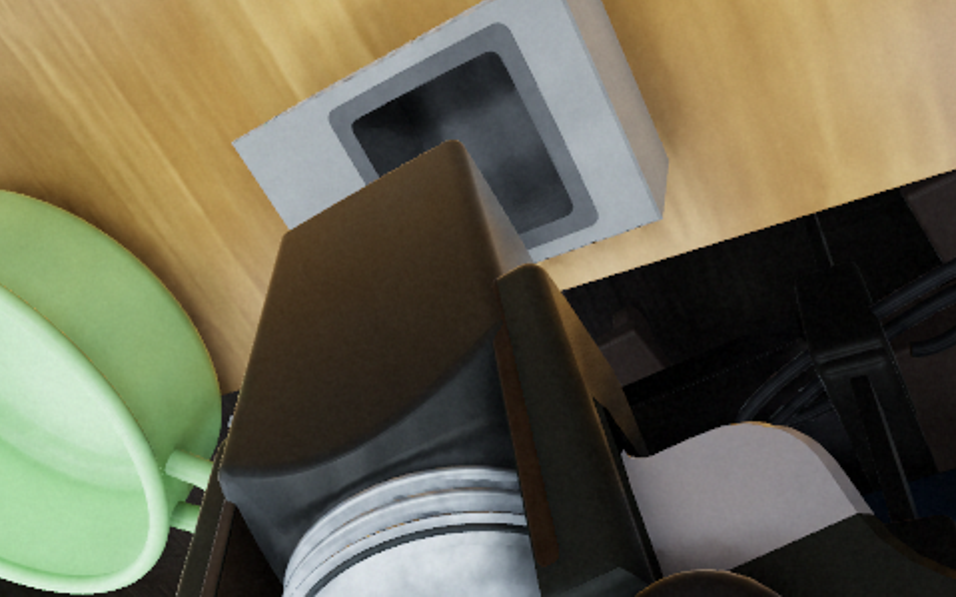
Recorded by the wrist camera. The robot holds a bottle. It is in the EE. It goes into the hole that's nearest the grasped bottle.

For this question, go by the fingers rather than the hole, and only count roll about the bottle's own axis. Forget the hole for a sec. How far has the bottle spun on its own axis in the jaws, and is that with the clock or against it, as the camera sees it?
3 degrees with the clock

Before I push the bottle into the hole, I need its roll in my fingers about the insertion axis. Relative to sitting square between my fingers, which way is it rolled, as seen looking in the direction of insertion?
Clockwise

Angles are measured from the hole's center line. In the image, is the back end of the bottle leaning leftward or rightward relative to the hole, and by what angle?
Rightward, 23°

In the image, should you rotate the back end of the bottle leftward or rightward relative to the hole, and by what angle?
Leftward, 23°

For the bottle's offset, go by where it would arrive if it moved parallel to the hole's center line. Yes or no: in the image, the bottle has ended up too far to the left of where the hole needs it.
No

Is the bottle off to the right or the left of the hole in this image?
The right

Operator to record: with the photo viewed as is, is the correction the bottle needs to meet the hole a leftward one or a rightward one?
Leftward
